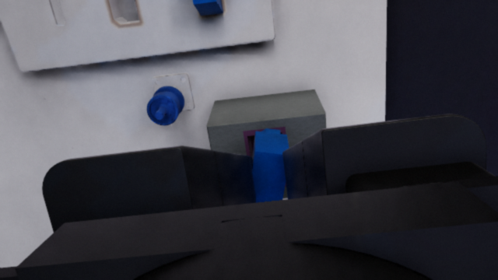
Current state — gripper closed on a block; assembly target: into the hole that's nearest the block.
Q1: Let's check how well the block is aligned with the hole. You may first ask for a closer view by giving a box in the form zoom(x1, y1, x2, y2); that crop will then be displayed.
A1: zoom(170, 40, 340, 210)
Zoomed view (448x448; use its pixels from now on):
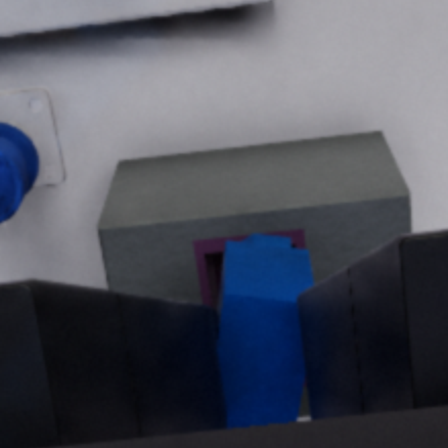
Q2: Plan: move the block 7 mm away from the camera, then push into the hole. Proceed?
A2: Not yet. Twist the block 14° counterclockwise, as seen from its tail end. Then make that move, and push it straight in.
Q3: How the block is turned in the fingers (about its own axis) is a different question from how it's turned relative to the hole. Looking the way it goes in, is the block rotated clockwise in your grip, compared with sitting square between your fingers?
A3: Yes
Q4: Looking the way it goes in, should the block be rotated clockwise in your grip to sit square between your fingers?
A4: No
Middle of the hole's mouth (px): (258,315)
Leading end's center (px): (257,283)
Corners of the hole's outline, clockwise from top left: (204,253), (296,243), (309,373), (222,382)
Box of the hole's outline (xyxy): [204, 243, 309, 382]
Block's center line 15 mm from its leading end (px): (259,329)
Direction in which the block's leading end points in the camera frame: [0.03, -0.41, 0.91]
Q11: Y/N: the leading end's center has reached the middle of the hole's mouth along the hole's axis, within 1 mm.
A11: No
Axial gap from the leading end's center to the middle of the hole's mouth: 3 mm
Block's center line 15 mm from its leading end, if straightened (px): (259,328)
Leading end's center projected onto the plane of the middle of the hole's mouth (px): (257,275)
